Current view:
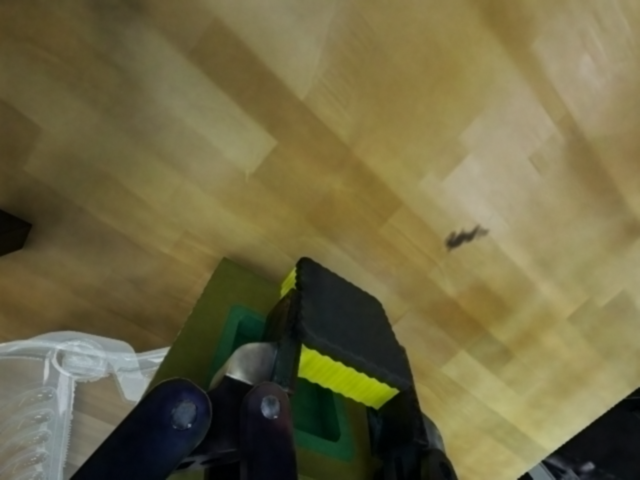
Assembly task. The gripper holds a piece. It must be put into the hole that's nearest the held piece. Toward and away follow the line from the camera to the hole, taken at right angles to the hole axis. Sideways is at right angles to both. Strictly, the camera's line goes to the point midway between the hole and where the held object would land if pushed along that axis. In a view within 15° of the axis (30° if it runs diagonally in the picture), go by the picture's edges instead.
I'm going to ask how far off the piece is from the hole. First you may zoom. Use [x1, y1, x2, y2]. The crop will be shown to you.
[140, 160, 460, 480]
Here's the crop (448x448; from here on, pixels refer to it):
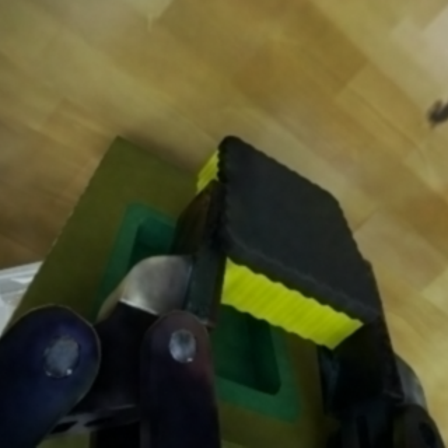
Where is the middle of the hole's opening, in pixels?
(203, 293)
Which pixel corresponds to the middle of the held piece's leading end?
(259, 251)
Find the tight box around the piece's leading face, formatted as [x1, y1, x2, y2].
[183, 169, 340, 356]
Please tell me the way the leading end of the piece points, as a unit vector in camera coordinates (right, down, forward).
[-0.59, 0.74, 0.31]
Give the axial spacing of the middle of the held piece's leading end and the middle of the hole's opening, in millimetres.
22
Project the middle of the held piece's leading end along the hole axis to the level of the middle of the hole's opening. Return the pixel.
(222, 299)
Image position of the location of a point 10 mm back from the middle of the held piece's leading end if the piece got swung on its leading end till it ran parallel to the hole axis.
(277, 228)
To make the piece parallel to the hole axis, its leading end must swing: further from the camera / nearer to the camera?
nearer
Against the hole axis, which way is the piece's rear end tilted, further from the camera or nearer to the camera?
nearer
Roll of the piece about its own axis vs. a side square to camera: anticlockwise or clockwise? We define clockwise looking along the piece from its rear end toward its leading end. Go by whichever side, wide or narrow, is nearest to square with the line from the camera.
anticlockwise
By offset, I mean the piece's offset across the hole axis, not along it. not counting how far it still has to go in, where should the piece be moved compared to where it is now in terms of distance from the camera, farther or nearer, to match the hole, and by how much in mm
nearer, 4 mm
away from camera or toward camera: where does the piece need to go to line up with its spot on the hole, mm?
toward camera, 4 mm
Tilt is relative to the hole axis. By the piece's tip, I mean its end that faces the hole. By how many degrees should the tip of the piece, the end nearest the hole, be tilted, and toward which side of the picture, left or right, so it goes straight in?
5° to the right
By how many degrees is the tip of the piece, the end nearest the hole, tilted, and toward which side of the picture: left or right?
5° to the left
